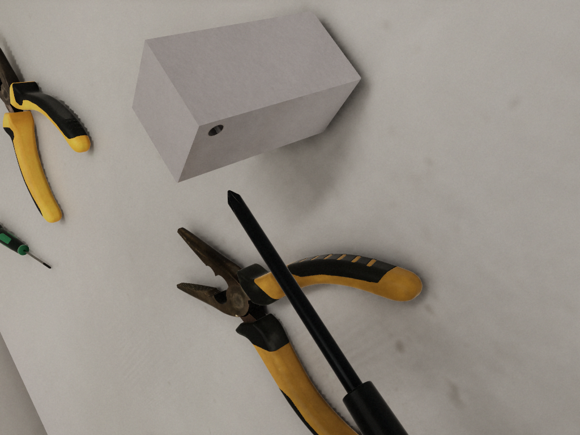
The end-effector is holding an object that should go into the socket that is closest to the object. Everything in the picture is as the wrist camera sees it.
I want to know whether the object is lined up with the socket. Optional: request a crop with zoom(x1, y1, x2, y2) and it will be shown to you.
zoom(120, 70, 330, 280)
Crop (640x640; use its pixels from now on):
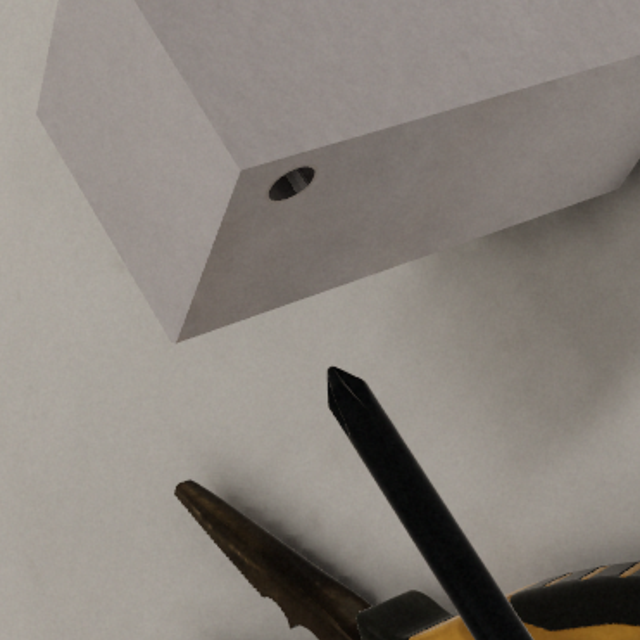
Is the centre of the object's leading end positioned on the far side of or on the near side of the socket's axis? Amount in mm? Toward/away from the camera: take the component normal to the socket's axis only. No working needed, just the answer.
Far side, 5.4 mm
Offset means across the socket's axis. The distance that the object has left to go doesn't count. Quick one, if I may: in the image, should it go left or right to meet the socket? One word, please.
right
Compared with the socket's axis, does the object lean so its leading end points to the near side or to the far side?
Far side
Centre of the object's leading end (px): [330, 368]
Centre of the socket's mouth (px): [291, 183]
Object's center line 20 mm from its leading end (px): [423, 514]
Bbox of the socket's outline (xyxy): [268, 166, 314, 200]
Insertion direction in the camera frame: [-0.53, -0.82, 0.22]
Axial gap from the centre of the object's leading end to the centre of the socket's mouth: 17.2 mm
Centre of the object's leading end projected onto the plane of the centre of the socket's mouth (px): [249, 236]
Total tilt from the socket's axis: 15°
